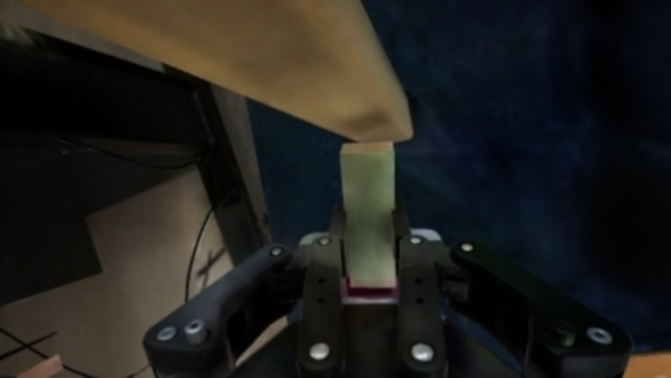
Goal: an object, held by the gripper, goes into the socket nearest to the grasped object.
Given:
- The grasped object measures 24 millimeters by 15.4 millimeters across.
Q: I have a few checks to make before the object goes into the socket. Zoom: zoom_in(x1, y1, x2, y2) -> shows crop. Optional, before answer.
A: zoom_in(300, 130, 500, 330)
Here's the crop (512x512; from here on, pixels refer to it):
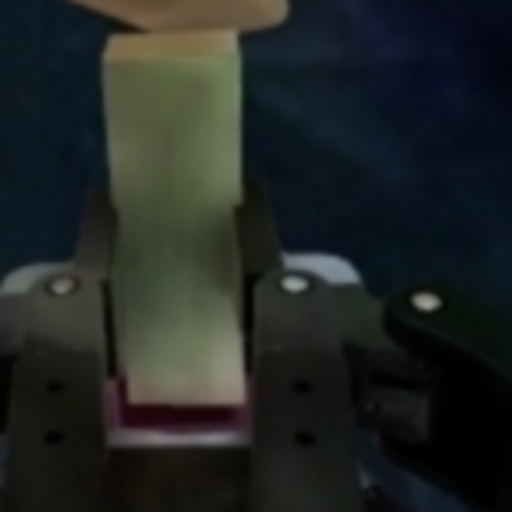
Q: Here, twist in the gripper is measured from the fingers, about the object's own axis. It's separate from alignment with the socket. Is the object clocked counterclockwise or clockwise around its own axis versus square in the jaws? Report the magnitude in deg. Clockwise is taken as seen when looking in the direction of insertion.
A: clockwise, 1.9 degrees
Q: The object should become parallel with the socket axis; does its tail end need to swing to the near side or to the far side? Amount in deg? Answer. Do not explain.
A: near side, 0.5 degrees
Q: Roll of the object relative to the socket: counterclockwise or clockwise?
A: clockwise
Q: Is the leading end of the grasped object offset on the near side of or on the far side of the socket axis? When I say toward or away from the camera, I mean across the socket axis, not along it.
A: far side
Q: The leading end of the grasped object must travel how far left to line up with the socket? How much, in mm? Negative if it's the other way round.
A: 2.8
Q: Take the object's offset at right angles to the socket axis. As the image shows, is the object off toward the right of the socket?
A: Yes
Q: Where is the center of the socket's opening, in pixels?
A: (175, 399)
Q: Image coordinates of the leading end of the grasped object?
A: (187, 381)
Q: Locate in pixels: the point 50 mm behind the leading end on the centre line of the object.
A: (176, 171)
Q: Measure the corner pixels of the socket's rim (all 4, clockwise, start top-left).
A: (117, 378), (228, 372), (237, 422), (117, 428)
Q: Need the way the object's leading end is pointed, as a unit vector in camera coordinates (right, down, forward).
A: [0.08, 0.91, 0.41]
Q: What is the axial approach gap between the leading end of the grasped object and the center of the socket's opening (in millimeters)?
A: 2.3 mm
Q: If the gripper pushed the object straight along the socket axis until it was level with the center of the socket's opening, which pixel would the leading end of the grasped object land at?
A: (187, 390)
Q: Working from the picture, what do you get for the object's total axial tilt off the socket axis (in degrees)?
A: 0.5 degrees
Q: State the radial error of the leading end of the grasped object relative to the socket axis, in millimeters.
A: 3.9 mm
